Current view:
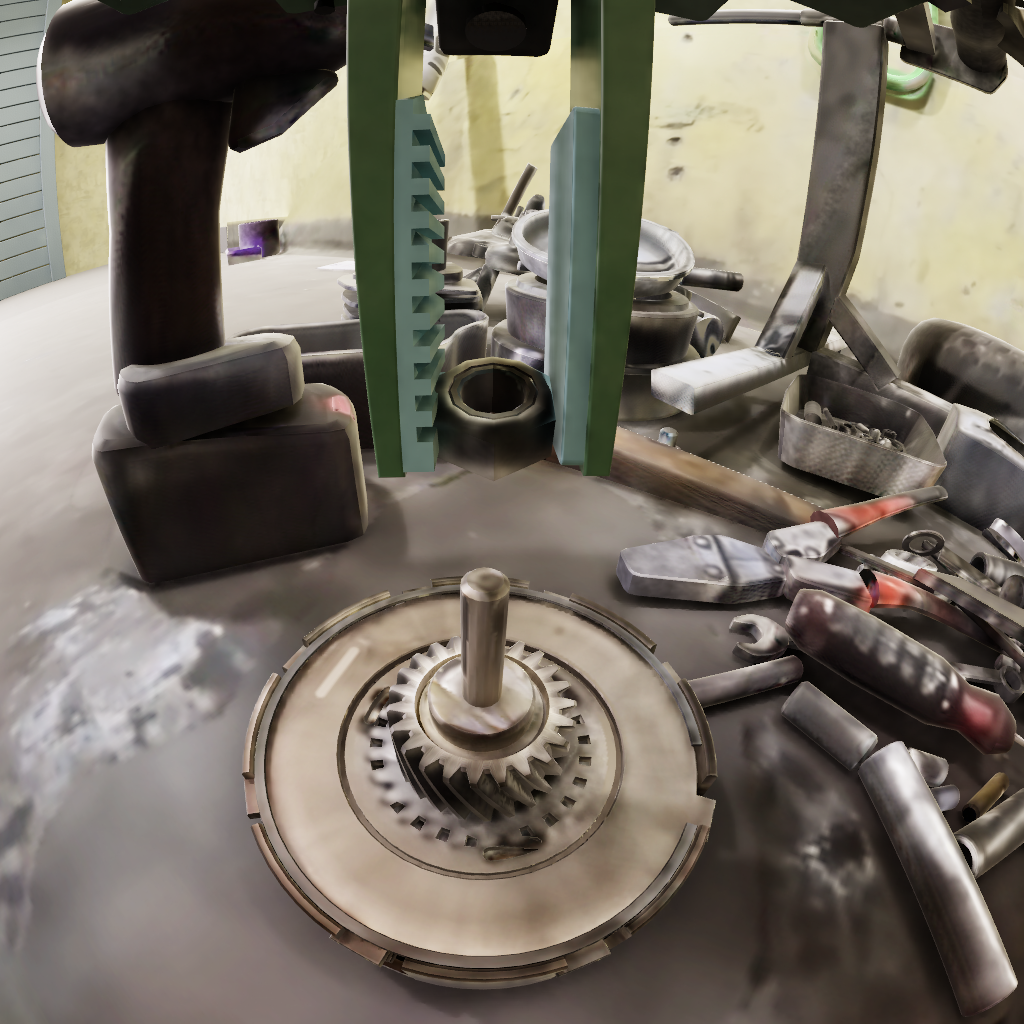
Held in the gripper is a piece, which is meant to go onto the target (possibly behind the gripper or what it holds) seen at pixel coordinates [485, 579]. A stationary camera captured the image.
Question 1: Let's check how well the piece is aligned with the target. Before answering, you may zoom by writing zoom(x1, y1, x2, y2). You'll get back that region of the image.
zoom(340, 280, 670, 610)
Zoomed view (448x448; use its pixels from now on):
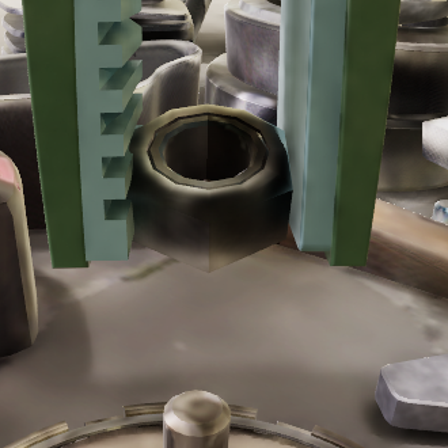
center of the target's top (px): (197, 407)
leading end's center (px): (207, 207)
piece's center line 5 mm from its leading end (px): (207, 173)
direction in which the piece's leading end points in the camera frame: [-0.04, 0.61, 0.79]
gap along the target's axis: 29.2 mm
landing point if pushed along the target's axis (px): (198, 405)
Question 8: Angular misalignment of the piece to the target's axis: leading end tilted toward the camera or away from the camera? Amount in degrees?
away, 18 degrees
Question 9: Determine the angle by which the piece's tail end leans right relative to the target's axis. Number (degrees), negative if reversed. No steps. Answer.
-1
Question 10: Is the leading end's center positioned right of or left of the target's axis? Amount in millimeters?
right, 0.2 mm
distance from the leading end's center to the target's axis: 0.3 mm
